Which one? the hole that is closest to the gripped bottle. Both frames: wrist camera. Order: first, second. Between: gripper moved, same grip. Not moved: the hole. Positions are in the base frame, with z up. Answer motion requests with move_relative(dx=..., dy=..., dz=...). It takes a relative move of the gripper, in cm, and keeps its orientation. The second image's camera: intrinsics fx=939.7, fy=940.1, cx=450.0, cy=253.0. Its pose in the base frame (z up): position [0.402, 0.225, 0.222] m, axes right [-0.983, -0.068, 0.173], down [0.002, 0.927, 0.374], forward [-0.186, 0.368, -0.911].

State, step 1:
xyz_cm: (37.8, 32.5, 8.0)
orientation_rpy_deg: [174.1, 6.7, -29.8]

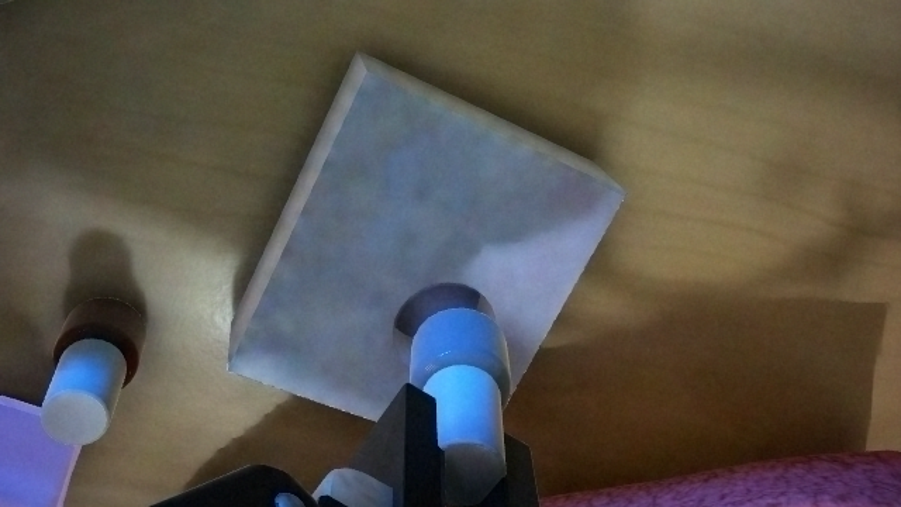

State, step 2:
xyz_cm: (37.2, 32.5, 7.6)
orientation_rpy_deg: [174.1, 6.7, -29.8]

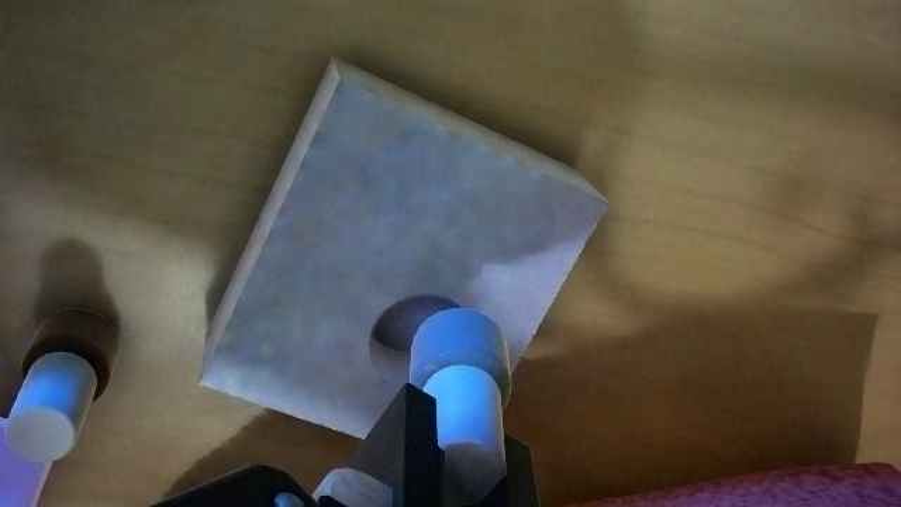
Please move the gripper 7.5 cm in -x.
move_relative(dx=-7.5, dy=0.0, dz=0.0)

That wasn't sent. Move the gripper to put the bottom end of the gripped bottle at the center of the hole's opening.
move_relative(dx=0.4, dy=1.1, dz=-2.4)

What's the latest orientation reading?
[174.1, 6.7, -29.8]
